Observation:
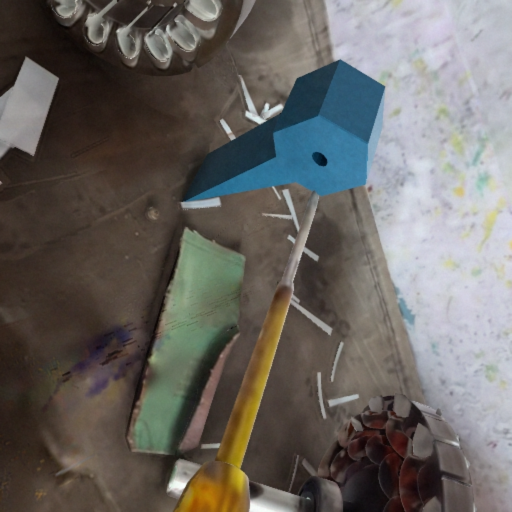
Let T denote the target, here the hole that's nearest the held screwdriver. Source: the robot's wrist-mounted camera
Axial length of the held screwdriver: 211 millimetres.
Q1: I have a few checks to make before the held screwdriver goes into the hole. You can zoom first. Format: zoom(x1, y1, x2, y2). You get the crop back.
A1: zoom(230, 120, 370, 260)
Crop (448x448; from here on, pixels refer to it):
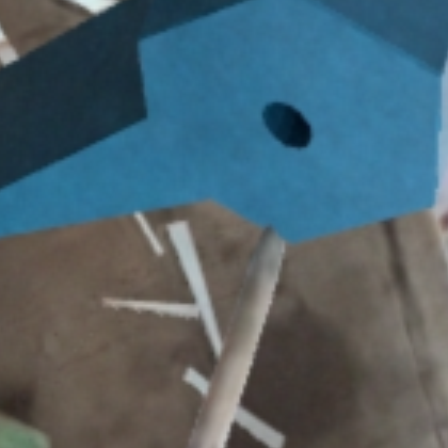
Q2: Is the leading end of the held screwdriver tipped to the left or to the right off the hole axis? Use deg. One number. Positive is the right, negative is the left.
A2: -1
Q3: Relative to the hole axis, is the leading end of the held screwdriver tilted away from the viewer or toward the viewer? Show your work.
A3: If it were straight, the held screwdriver would be seen about 48° from end-on
It's seen about 39° from end-on
Its tail end leans 48 - 39 = 9° toward the viewer, so its leading end points away from the viewer
Answer: away
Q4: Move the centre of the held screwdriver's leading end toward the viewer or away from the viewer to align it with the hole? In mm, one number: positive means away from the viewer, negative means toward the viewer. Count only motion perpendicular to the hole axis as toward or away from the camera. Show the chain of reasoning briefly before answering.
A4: Leading end at [275, 234], hole at [287, 125]
Gap along the axis ≈ 14.0 mm
Pushed straight in, it lands at [304, 153]
Its miss has a component of 20.9 px away from the viewer
Scale that way ≈ 5.92 px/mm
Offset = 20.9 / 5.92 = 3.5 mm
Answer: -3.5
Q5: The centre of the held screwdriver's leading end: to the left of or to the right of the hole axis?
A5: right
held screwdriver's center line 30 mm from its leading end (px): [220, 404]
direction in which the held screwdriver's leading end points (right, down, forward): [0.27, -0.68, 0.68]
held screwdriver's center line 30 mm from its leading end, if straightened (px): [206, 431]
